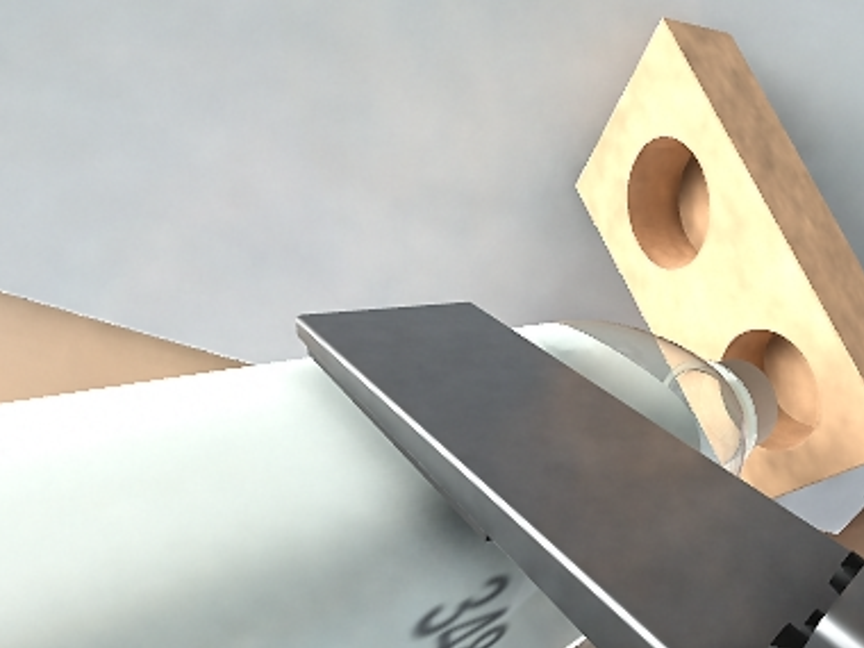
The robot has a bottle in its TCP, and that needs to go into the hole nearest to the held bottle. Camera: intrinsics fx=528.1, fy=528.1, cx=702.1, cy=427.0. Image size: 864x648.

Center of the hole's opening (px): [765, 391]
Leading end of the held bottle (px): [737, 404]
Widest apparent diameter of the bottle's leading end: 91 px
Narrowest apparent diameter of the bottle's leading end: 74 px
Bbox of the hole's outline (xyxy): [719, 328, 819, 451]
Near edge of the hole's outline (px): [812, 371]
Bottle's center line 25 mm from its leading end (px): [696, 421]
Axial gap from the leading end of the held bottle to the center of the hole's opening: 6 mm
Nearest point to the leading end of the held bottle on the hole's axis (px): [754, 396]
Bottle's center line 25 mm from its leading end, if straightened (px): [687, 426]
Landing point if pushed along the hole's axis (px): [748, 399]

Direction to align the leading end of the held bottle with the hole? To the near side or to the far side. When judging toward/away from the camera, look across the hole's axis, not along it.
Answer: Near side

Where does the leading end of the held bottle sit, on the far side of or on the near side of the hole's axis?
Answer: Far side

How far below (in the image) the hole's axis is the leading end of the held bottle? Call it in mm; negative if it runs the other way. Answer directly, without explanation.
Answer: 0

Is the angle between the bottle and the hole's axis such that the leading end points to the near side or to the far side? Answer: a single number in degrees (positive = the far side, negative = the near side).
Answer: +10

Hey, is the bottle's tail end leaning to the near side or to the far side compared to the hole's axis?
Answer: Near side

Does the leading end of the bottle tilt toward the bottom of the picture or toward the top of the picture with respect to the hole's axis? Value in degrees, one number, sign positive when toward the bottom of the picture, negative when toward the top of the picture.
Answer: 0
